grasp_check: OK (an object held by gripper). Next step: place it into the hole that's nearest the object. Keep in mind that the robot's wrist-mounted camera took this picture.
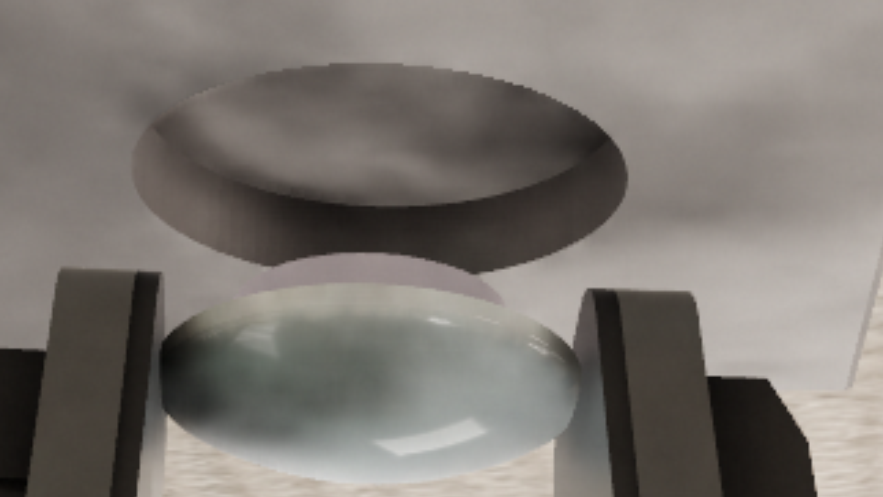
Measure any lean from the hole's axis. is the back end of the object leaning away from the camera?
no
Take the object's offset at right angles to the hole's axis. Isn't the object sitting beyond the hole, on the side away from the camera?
Yes
